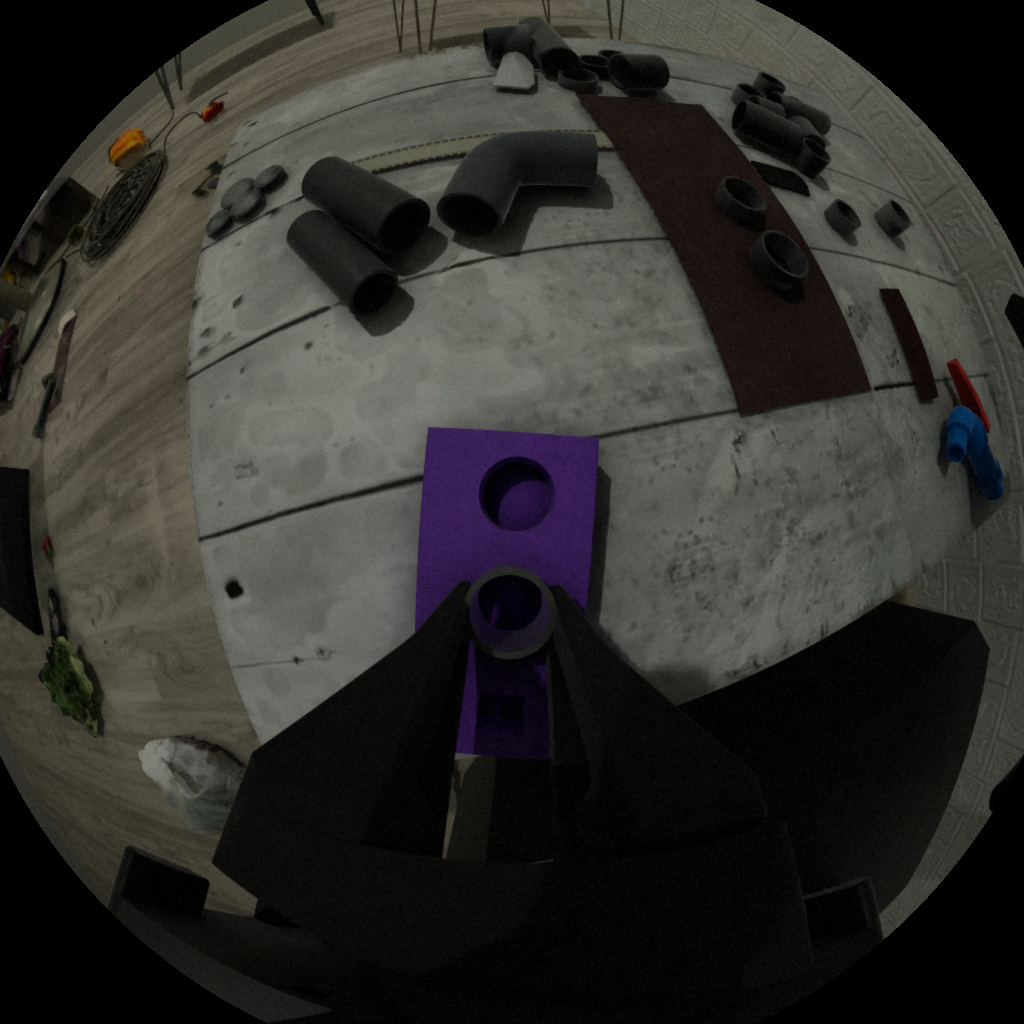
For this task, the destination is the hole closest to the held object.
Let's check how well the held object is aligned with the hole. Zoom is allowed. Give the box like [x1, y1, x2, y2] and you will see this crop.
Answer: [410, 470, 610, 670]
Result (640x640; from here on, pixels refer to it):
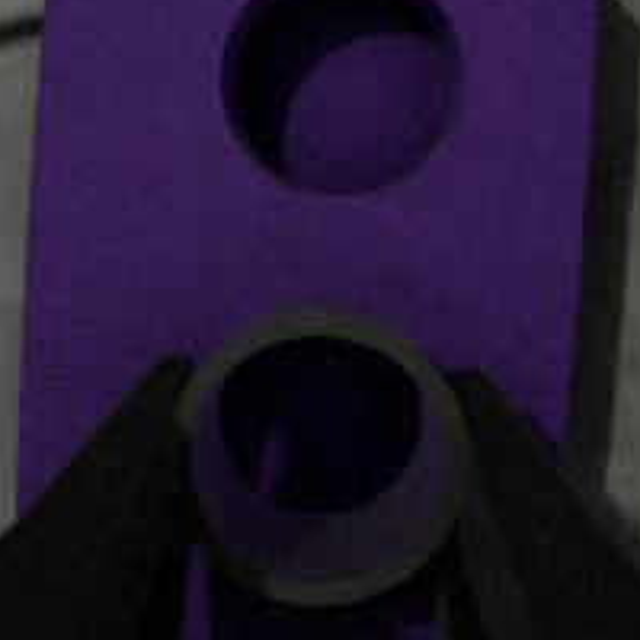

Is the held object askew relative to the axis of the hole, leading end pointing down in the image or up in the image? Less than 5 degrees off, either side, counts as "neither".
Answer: neither

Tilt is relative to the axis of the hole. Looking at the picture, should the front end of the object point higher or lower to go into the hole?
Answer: higher

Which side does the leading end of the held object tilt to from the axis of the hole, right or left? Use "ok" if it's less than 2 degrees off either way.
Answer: ok

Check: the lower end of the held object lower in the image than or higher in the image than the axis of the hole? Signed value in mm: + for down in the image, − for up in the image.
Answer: -5.0

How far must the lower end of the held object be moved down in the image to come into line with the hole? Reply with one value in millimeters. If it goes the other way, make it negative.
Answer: 5.0

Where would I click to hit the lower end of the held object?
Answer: (319, 415)

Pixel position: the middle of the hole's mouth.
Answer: (314, 458)

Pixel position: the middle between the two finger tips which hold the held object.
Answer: (320, 413)

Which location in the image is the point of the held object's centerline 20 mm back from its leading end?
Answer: (318, 452)

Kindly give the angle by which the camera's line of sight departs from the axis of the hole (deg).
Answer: 14 degrees

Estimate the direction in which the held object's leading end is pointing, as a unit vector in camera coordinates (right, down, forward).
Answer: [0.00, 0.08, 1.00]

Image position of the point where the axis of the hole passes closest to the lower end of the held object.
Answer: (313, 466)

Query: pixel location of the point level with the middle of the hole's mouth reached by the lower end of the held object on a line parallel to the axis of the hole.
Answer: (320, 408)

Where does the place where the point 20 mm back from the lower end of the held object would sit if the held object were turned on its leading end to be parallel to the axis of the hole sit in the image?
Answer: (313, 469)
